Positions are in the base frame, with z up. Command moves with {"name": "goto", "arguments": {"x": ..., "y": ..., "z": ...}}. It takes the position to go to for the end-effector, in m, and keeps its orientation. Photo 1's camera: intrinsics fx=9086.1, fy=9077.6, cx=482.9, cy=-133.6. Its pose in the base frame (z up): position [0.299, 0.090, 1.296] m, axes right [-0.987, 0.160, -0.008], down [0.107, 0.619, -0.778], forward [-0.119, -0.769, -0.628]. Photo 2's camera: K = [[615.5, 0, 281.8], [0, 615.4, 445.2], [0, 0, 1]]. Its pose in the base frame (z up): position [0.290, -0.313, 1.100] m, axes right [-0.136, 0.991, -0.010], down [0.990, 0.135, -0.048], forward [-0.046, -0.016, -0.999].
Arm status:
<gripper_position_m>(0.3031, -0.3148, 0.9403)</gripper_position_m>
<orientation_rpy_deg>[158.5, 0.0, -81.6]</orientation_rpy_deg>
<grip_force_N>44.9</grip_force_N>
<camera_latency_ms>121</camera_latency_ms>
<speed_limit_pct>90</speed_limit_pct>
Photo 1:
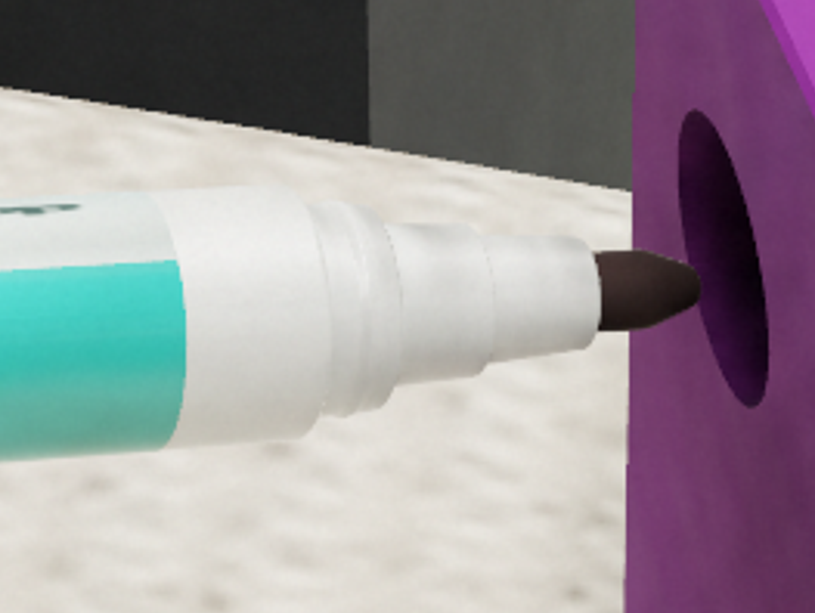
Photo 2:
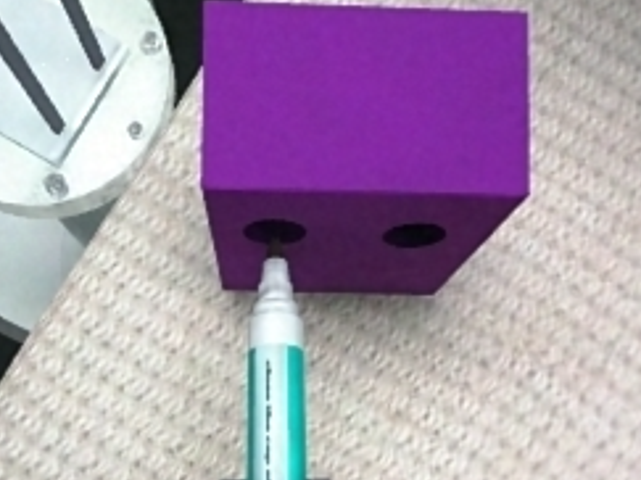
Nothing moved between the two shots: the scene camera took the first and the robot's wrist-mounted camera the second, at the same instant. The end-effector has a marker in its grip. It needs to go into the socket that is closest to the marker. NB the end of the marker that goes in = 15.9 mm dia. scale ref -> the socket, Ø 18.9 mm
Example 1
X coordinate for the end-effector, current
0.3031 m

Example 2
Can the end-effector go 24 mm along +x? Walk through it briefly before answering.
Now at (0.3031, -0.3148, 0.9403)
Move by (0.0240, 0.0000, 0.0000)
x: 0.3031 + 0.0240 = 0.3271
y: -0.3148 + 0.0000 = -0.3148
z: 0.9403 + 0.0000 = 0.9403
Final answer: {"name": "goto", "arguments": {"x": 0.3271, "y": -0.3148, "z": 0.9403}}
